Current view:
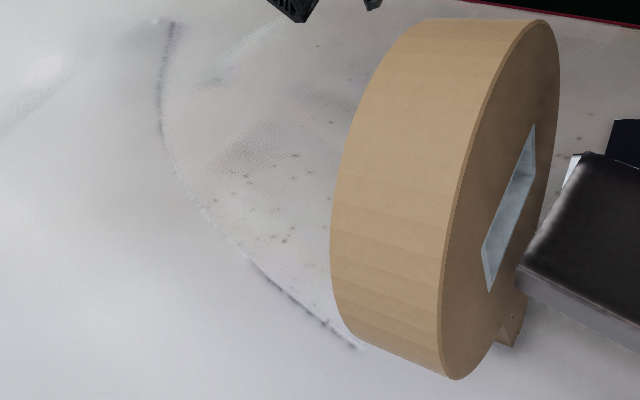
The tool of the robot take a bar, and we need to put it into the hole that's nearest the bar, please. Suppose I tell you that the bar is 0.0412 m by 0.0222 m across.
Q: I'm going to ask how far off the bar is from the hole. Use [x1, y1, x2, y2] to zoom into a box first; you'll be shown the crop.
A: [350, 80, 640, 370]
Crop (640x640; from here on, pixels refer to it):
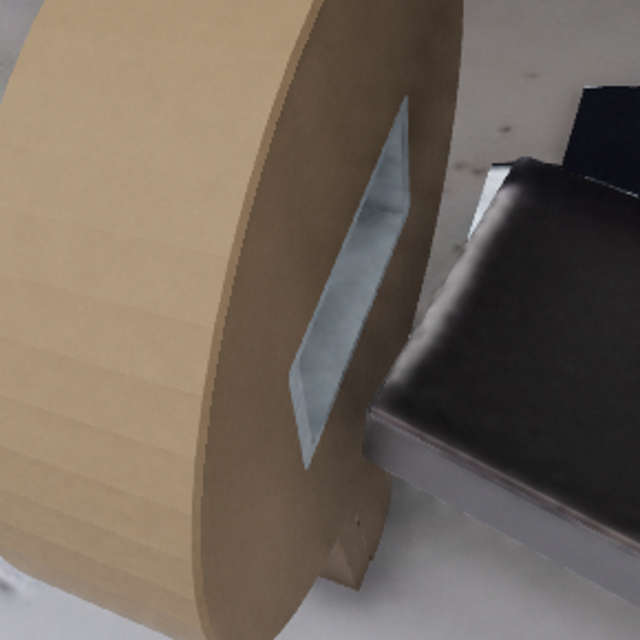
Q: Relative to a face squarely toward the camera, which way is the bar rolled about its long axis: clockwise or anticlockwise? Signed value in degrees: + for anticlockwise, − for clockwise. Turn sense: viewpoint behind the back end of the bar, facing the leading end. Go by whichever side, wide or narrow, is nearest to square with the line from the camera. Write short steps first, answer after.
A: Across its leading end, its midline runs from [360, 436] to [507, 189]
Square to the camera, that would run from [363, 442] to [511, 170]
So it's rolled about 22° clockwise
Final answer: -22
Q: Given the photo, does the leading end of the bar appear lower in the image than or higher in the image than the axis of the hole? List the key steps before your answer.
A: Leading end at [436, 309], hole at [356, 281]
Gap along the axis ≈ 11.0 mm
Pushed straight in, it lands at [353, 291]
Its miss has a component of 9.7 px toward the bottom of the picture
Scale that way ≈ 7.09 px/mm
Offset = 9.7 / 7.09 = 1.4 mm
Final answer: Lower
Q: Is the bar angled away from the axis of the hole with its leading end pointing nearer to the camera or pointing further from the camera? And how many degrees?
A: Nearer, 2°
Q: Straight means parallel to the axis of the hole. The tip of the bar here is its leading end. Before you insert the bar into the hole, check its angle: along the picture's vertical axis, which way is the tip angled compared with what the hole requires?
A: Up
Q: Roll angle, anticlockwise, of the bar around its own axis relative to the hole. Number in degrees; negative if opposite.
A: 10
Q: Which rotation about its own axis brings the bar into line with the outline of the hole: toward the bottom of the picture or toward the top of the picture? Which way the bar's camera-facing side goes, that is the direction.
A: Up
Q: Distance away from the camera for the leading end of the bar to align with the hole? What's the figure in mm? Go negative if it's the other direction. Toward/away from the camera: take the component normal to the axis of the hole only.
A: 0.8
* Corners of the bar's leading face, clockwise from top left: [520, 149], [496, 224], [357, 457], [363, 412]
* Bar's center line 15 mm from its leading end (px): [551, 362]
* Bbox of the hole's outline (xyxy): [298, 116, 403, 447]
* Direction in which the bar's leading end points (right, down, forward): [-0.76, -0.43, 0.48]
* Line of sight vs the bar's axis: 85°
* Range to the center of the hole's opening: 16.3 cm
